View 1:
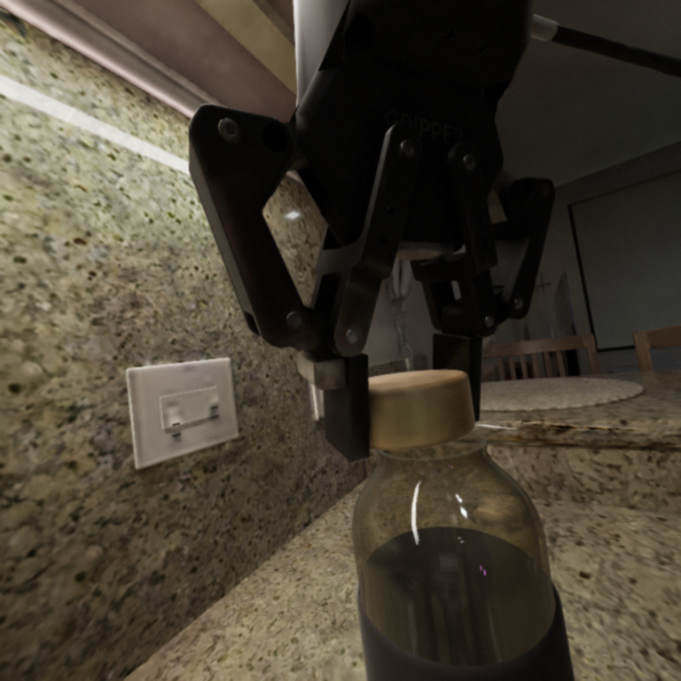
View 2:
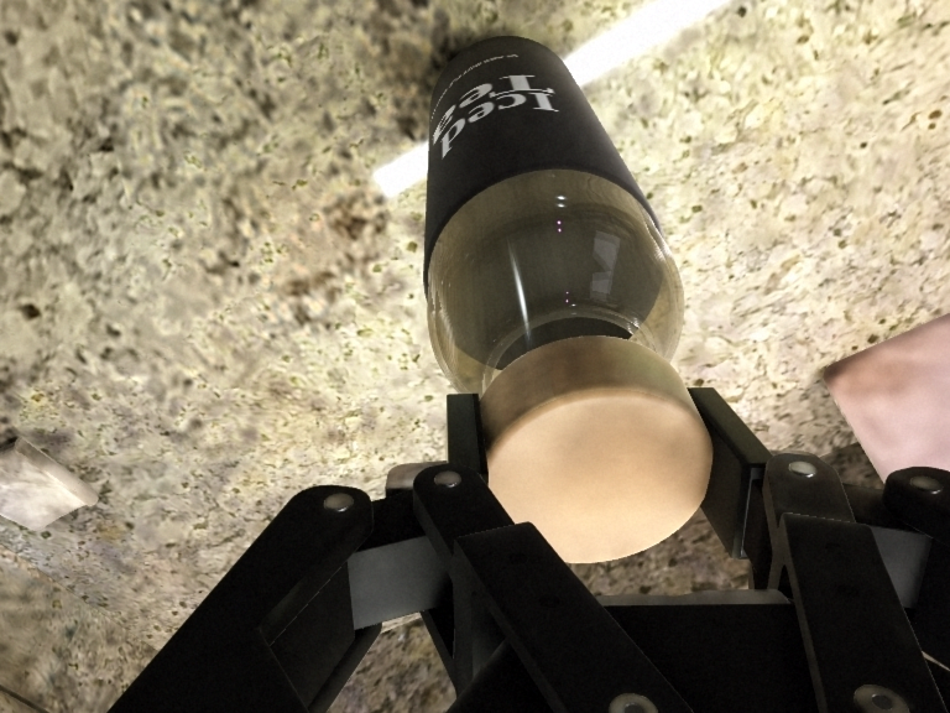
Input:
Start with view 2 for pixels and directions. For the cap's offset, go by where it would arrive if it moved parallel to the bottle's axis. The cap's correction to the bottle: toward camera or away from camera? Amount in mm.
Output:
Toward camera, 8.6 mm.
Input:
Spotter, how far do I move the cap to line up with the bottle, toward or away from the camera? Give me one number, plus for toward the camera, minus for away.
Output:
+8.6 mm
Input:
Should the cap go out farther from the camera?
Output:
No
